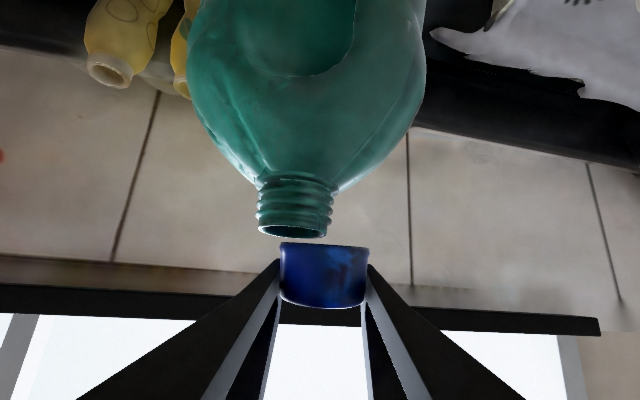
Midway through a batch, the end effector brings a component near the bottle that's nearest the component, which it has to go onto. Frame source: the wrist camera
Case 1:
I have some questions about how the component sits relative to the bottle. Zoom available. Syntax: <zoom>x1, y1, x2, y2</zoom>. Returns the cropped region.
<zoom>220, 120, 450, 350</zoom>
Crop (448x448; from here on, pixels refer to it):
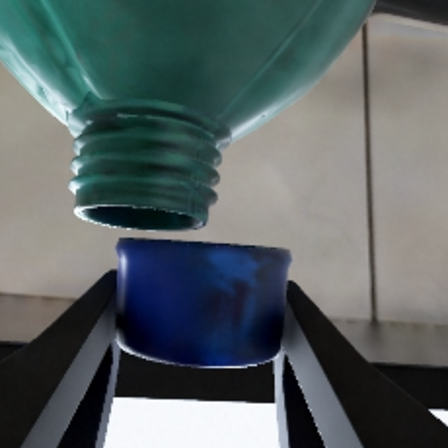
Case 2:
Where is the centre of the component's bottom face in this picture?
(204, 243)
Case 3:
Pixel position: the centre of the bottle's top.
(141, 219)
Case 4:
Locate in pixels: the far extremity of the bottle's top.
(143, 230)
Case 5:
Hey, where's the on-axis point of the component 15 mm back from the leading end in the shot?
(199, 320)
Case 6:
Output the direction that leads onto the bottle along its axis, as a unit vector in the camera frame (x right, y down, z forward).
[0.07, -0.95, 0.30]
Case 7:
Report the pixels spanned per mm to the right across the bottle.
4.9
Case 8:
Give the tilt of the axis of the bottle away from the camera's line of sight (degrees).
79.7 degrees
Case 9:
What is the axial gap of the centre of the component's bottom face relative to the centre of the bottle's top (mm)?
4 mm
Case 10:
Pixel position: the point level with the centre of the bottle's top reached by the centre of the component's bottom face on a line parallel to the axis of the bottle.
(205, 223)
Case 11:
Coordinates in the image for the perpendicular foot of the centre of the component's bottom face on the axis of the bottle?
(139, 239)
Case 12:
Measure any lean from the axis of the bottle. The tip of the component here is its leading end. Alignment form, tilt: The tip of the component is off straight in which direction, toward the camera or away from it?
The tip is off straight by 9.3° toward the camera.
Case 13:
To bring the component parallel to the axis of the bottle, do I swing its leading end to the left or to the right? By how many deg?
Right, 0.7 degrees
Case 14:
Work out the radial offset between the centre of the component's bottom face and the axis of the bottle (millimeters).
13 mm
